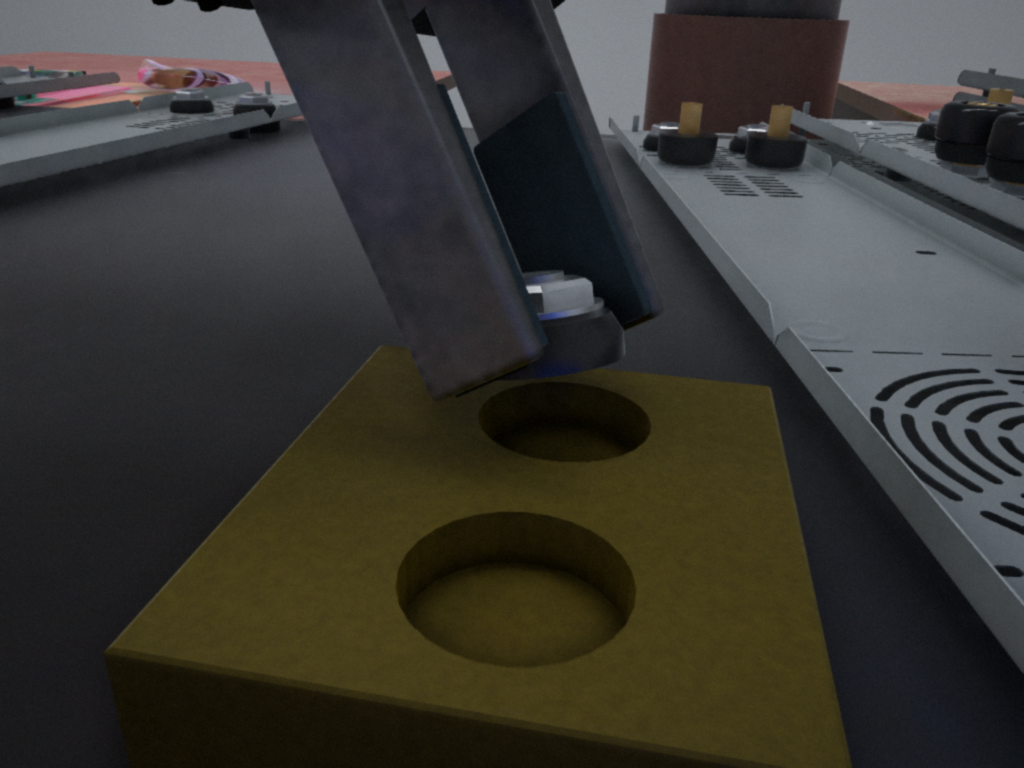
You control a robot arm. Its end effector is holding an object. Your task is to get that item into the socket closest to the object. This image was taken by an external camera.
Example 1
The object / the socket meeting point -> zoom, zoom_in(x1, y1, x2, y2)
zoom_in(370, 130, 780, 540)
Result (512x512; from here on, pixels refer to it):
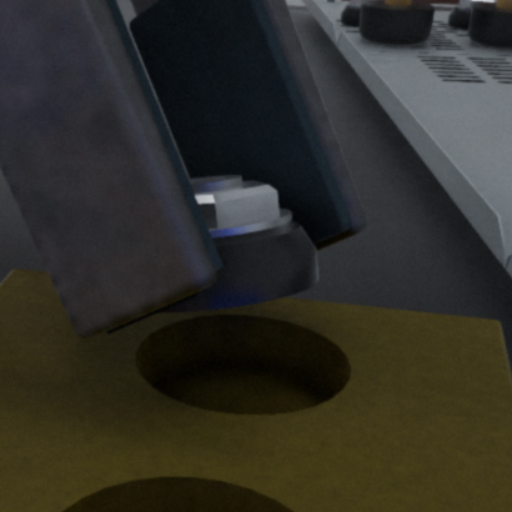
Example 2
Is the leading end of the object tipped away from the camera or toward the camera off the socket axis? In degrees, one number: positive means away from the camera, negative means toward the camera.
-13
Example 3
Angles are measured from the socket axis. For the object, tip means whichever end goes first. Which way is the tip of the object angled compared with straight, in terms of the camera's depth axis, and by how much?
Toward the camera, 13°
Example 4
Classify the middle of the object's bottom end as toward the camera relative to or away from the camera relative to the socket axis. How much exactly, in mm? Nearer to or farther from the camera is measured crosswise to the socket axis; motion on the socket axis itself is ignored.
away, 1 mm
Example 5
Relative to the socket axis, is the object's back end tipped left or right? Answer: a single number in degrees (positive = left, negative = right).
9
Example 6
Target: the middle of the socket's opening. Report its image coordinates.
[242, 360]
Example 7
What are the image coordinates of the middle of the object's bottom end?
[211, 288]
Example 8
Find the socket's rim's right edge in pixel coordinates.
[350, 366]
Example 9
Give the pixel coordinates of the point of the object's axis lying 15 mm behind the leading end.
[199, 180]
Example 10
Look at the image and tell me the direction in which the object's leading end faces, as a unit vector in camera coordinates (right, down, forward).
[0.11, 0.97, 0.20]
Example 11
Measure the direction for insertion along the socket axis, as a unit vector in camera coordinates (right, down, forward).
[-0.03, 0.90, 0.42]
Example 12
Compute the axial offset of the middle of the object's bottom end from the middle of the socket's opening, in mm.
11 mm
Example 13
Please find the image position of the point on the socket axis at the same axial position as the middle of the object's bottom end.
[247, 292]
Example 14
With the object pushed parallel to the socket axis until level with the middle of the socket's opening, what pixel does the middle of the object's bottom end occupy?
[208, 356]
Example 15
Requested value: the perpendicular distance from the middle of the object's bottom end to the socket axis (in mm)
5 mm
